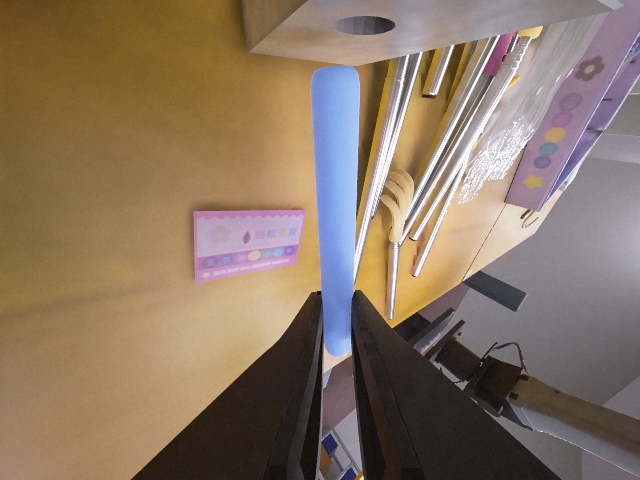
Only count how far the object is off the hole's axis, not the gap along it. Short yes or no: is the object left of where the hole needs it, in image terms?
Yes

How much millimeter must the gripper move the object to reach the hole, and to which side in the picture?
6.1 mm to the right

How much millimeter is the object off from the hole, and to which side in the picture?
6.1 mm to the left

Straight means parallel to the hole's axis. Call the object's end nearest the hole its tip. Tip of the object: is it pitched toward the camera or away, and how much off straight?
Away, 4°

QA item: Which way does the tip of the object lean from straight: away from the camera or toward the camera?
The tip leans 4° away from the camera.

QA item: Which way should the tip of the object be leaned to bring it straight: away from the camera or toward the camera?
The tip should be leaned 4° toward the camera.

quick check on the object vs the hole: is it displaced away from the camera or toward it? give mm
away from the camera, 1.8 mm

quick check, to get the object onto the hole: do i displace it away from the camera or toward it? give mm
toward the camera, 1.8 mm

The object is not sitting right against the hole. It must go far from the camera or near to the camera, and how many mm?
Near to the camera, by 1.8 mm.

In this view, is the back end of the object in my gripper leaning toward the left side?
No
